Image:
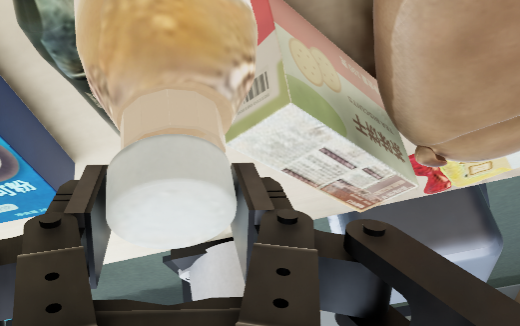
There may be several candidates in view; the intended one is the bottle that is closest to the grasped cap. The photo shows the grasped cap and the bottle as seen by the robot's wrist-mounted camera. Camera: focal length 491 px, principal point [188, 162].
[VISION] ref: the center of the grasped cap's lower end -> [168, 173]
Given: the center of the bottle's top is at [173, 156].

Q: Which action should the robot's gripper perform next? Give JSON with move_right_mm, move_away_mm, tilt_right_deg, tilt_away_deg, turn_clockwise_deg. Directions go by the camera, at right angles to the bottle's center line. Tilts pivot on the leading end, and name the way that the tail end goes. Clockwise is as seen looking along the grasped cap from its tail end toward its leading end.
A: {"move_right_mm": 2.0, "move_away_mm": -2.1, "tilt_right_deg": -1, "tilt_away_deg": 5, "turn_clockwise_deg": 0}
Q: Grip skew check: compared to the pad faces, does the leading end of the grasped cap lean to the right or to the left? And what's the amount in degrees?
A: 4° left
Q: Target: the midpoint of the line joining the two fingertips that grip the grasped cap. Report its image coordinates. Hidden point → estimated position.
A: [171, 198]
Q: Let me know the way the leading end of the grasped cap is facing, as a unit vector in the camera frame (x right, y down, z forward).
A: [-0.09, -0.79, 0.61]
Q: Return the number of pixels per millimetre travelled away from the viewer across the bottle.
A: 1.7
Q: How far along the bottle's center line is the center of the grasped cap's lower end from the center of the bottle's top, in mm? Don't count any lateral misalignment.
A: 4.9 mm
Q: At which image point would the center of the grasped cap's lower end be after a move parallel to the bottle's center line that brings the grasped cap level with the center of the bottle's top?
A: [167, 160]
